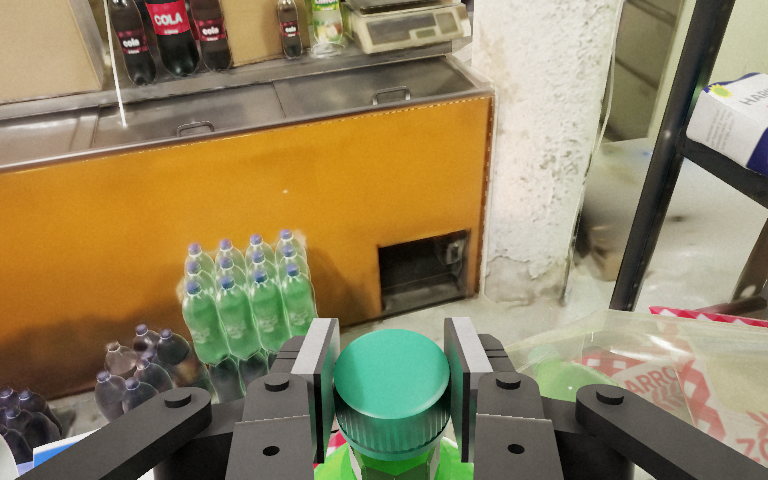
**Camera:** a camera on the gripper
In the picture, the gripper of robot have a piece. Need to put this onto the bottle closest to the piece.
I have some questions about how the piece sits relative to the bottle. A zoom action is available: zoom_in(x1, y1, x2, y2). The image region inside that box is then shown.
zoom_in(300, 290, 490, 480)
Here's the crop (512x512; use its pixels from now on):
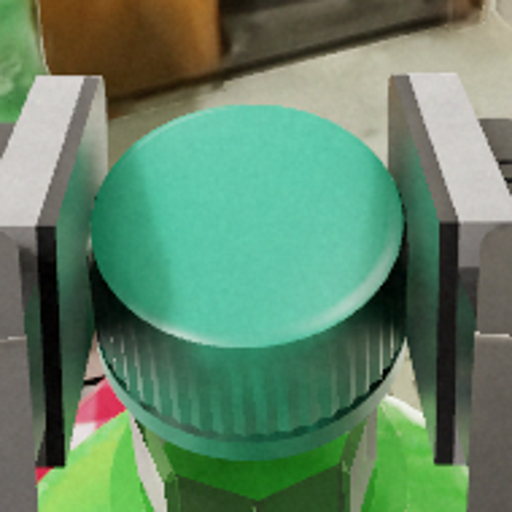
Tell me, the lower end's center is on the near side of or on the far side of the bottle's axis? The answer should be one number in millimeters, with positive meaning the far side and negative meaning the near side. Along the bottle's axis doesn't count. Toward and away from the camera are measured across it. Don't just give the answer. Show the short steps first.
Lower end at (252, 319), bottle at (253, 395)
Gap along the axis ≈ 10.6 mm
Pushed straight on, it lands at (256, 382)
Its miss has a component of 12.8 px to the far side
Scale that way ≈ 8.33 px/mm
Offset = 12.8 / 8.33 = 1.5 mm
Final answer: 1.5
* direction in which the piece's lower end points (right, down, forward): [0.05, 0.81, 0.58]
